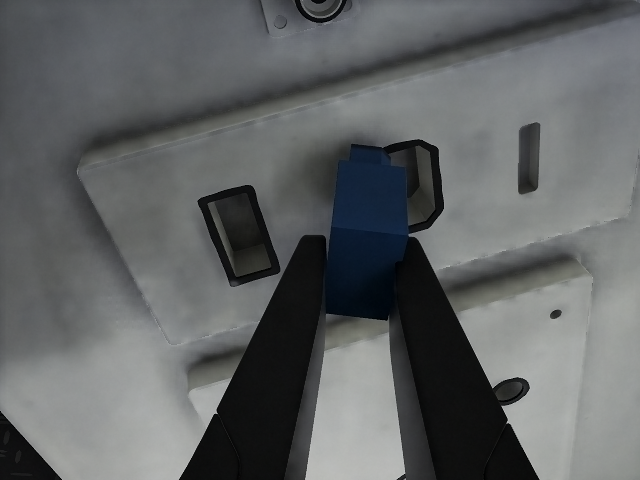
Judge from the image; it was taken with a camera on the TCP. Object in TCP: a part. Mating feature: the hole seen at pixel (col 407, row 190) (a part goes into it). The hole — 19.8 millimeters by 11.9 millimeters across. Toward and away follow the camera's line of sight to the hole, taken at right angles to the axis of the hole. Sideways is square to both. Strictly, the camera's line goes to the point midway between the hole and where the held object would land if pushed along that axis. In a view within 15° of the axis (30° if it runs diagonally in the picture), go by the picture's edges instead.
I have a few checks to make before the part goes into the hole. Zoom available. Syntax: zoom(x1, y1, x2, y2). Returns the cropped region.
zoom(270, 10, 520, 260)
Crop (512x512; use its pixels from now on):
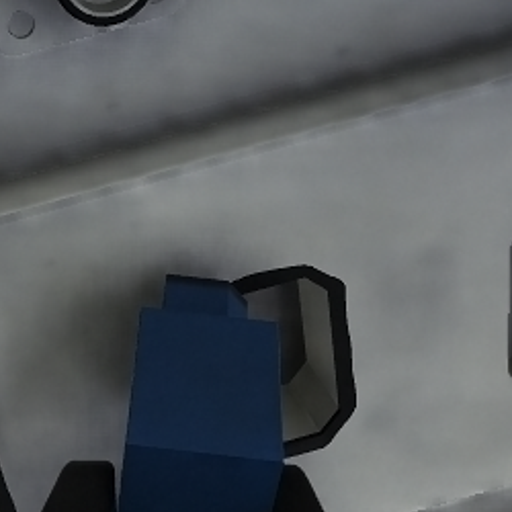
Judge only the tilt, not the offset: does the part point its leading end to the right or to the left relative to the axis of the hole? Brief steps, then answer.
Leading end at (197, 349)
20 mm back along its center line: (190, 490)
If it were straight, that would be at (256, 462)
The difference has a component of 72.2 px to the left
At about 11.79 px/mm, that's 72.2 / 11.79 = 6.1 mm
Its back end leans asin(6.1 / 20) = 18° that way, so its leading end points to the right
=> Right
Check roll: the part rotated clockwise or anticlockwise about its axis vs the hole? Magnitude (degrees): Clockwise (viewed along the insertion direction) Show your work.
Across its leading end, its midline runs from (157, 344) to (236, 353)
Matched to the hole, that would run from (157, 353) to (237, 345)
So it's rolled about 16° clockwise
=> Clockwise, 16°
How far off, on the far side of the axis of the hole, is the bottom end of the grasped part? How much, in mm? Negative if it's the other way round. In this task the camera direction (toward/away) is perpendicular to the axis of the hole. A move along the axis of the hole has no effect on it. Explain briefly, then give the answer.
Leading end at (197, 349), hole at (281, 369)
Gap along the axis ≈ 3.1 mm
Pushed straight in, it lands at (189, 334)
Its miss has a component of 76.9 px nearer to the camera
Scale that way ≈ 8.11 px/mm
Offset = 76.9 / 8.11 = 9.5 mm
=> -9.5
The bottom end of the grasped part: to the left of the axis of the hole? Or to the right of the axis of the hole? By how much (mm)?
Left, 6.3 mm
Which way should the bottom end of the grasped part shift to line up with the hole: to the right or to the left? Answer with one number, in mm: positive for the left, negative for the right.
-6.3
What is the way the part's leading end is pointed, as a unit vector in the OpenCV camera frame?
[0.09, -0.68, 0.72]
